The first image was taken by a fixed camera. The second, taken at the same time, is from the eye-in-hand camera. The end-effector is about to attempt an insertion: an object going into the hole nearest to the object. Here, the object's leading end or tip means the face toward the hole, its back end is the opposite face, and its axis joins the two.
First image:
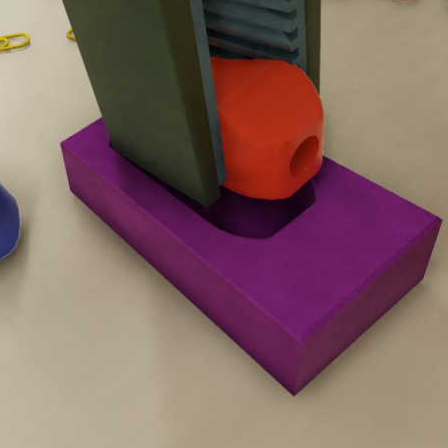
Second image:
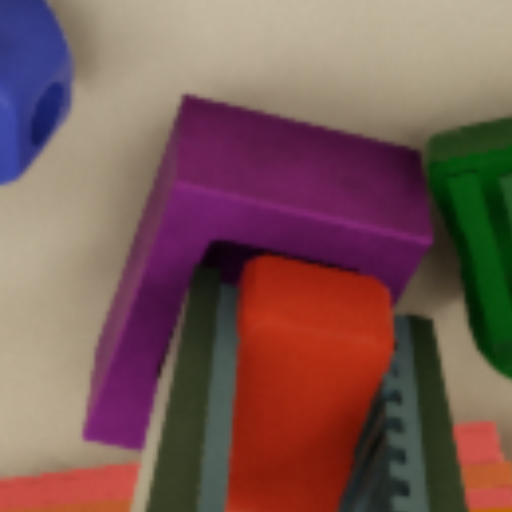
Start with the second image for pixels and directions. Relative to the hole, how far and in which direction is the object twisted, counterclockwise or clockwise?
It's twisted 3° counterclockwise.
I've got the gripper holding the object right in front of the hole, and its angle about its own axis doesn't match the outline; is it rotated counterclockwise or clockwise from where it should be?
It's rotated 3° counterclockwise from where it should be.
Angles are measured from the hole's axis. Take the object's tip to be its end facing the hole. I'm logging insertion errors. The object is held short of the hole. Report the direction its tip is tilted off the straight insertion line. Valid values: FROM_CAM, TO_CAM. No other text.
FROM_CAM
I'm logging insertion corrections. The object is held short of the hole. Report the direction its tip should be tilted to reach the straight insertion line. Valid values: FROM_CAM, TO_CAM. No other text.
TO_CAM
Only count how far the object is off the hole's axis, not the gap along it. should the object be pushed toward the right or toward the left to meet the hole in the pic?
toward the left
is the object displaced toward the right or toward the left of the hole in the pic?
toward the right
